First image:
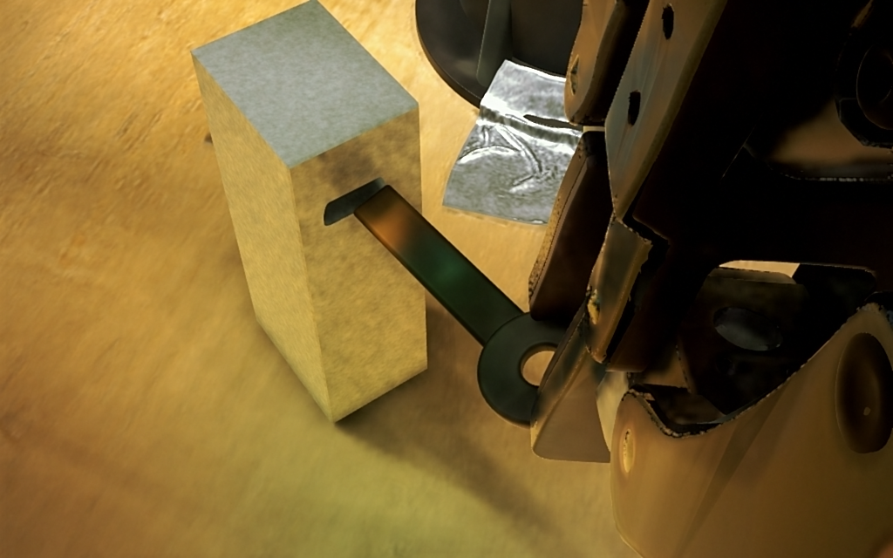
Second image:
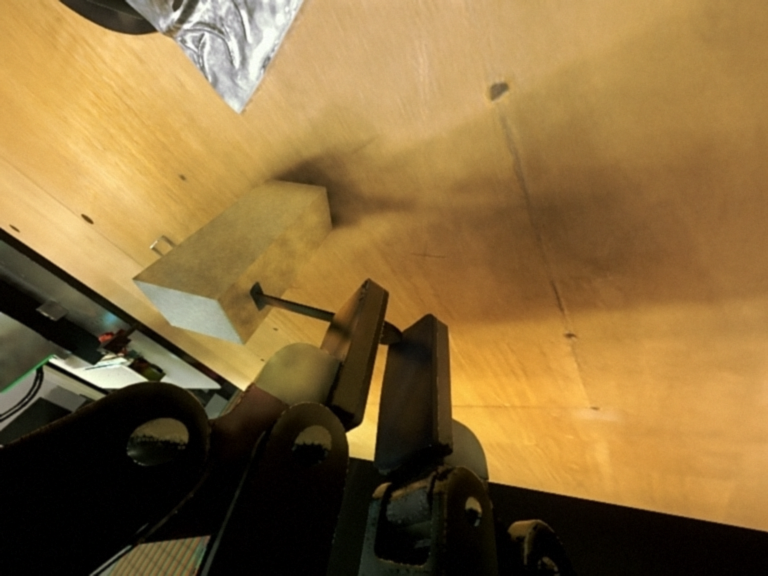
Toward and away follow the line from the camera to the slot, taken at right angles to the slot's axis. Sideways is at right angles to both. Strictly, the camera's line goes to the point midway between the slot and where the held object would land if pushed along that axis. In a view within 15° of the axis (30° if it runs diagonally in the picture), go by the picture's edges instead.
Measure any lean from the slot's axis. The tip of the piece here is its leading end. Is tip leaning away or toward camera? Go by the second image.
away

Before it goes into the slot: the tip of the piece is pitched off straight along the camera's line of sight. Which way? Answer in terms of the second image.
Away from the lens

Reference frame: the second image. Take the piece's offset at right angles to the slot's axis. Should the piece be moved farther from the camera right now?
Yes

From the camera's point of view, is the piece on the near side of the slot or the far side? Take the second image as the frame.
The near side.

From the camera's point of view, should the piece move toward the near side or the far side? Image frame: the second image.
Toward the far side.

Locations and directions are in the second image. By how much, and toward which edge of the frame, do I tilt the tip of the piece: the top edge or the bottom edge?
2.2° toward the bottom edge

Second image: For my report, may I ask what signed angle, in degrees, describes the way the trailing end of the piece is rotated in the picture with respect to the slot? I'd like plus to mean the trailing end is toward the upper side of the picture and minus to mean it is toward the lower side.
-2.2°

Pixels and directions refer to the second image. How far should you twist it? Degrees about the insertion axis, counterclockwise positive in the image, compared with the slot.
-15.0

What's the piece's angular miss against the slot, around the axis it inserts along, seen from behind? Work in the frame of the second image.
15.0 degrees counterclockwise
